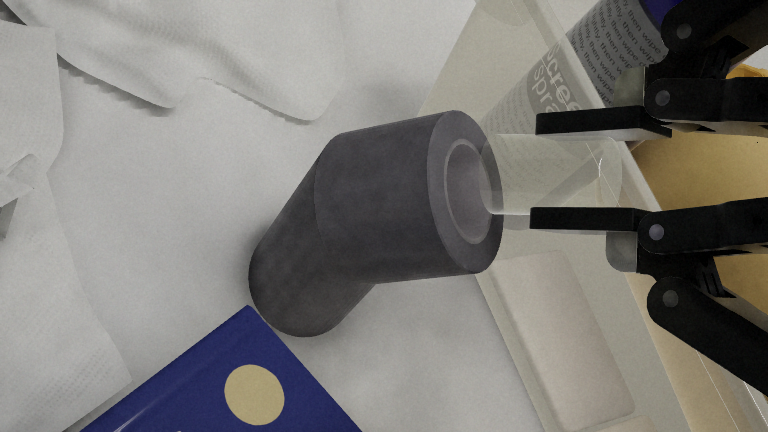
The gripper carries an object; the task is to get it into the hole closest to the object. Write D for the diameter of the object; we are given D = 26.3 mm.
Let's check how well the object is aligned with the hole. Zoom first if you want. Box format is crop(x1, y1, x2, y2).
crop(410, 40, 640, 270)
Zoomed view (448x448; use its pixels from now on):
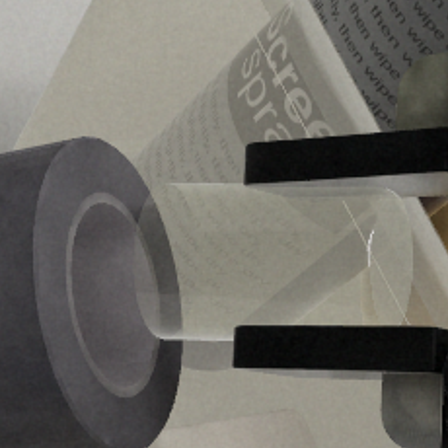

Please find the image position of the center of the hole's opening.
[115, 294]

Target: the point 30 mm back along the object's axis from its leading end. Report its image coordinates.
[338, 262]

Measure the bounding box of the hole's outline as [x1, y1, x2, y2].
[71, 203, 155, 386]

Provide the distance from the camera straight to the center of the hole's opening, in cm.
30.7 cm

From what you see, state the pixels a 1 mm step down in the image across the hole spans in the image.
6.1

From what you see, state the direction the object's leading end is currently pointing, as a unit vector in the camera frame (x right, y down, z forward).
[-0.86, -0.03, 0.51]

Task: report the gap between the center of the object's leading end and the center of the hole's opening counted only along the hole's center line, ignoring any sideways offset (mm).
3 mm

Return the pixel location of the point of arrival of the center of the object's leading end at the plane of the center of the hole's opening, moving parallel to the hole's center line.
[148, 264]

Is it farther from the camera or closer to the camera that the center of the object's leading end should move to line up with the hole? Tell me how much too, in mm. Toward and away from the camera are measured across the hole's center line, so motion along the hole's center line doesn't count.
Closer, 15 mm

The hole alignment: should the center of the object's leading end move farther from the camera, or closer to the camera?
Closer

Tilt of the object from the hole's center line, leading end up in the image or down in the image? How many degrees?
Up, 9°

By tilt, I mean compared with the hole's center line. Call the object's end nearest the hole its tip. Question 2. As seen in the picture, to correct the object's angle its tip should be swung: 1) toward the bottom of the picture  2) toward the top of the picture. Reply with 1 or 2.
1
